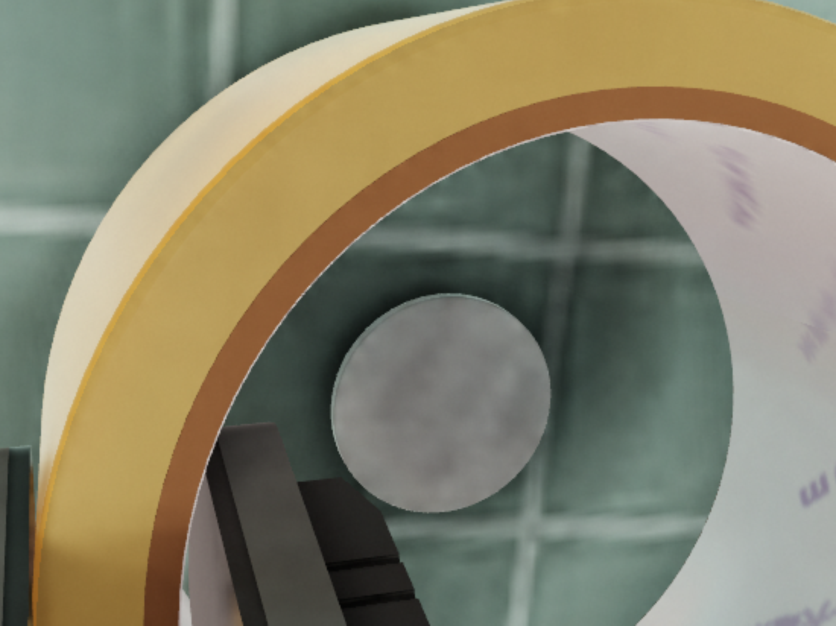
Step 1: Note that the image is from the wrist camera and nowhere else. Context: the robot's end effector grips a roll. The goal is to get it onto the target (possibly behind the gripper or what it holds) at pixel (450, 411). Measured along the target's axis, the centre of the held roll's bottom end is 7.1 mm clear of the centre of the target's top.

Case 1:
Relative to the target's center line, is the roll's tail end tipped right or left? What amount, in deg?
1 degree left

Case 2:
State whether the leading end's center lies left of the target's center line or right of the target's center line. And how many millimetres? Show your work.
Leading end at [451, 416], target at [450, 411]
Gap along the axis ≈ 7.1 mm
Pushed straight on, it lands at [434, 396]
Its miss has a component of 15.7 px left
Scale that way ≈ 7.72 px/mm
Offset = 15.7 / 7.72 = 2.0 mm
=> 2.0 mm left

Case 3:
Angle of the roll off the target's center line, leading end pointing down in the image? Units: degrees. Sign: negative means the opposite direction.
+7

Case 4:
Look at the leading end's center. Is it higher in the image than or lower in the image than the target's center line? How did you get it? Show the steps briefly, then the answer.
Leading end at [451, 416], target at [450, 411]
Gap along the axis ≈ 7.1 mm
Pushed straight on, it lands at [434, 396]
Its miss has a component of 16.7 px up in the image
Scale that way ≈ 7.61 px/mm
Offset = 16.7 / 7.61 = 2.2 mm
=> Higher

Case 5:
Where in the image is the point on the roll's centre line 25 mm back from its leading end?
[523, 477]

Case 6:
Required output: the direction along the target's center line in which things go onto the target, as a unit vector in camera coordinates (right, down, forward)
[-0.25, -0.19, 0.95]

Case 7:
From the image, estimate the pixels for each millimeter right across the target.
7.7

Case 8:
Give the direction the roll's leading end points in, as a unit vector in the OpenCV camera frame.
[-0.24, -0.08, 0.97]

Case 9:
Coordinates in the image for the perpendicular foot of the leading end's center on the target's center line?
[467, 432]

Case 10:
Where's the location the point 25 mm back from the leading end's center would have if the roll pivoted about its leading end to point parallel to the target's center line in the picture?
[526, 504]

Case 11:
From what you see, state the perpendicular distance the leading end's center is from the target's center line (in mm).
3.0
